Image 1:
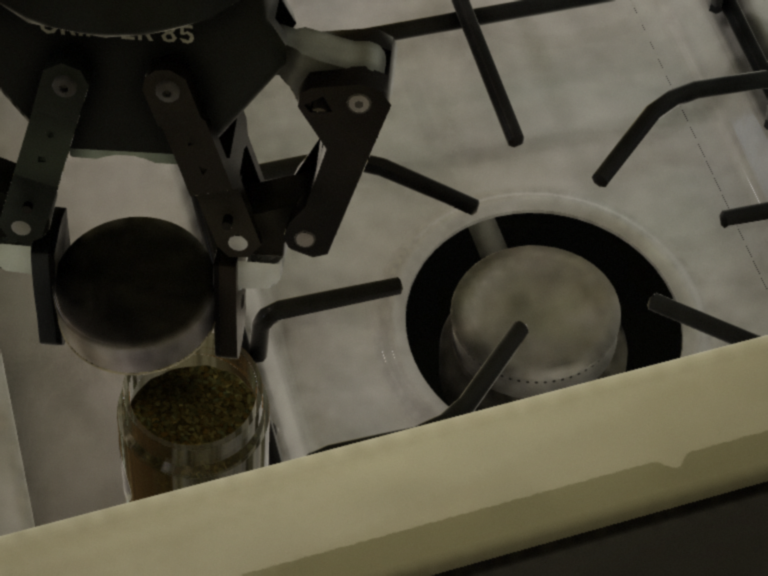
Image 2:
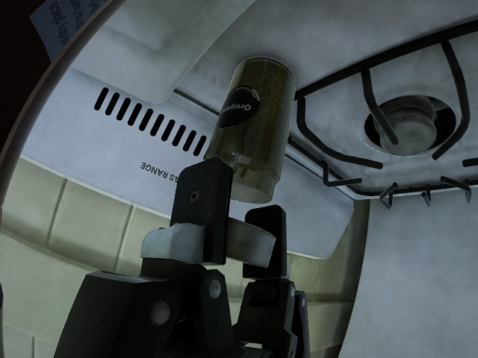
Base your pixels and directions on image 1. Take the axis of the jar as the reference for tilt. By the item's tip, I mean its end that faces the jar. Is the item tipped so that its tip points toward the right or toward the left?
Its tip points toward the right.
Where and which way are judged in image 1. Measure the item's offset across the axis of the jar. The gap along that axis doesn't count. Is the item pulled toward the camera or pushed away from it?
pushed
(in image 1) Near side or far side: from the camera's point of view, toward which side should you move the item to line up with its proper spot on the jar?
Near side
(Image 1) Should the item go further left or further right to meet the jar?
right
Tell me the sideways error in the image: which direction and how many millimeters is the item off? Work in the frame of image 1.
Left, 13.6 mm
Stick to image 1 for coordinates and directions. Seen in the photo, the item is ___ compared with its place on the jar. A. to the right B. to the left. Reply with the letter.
B
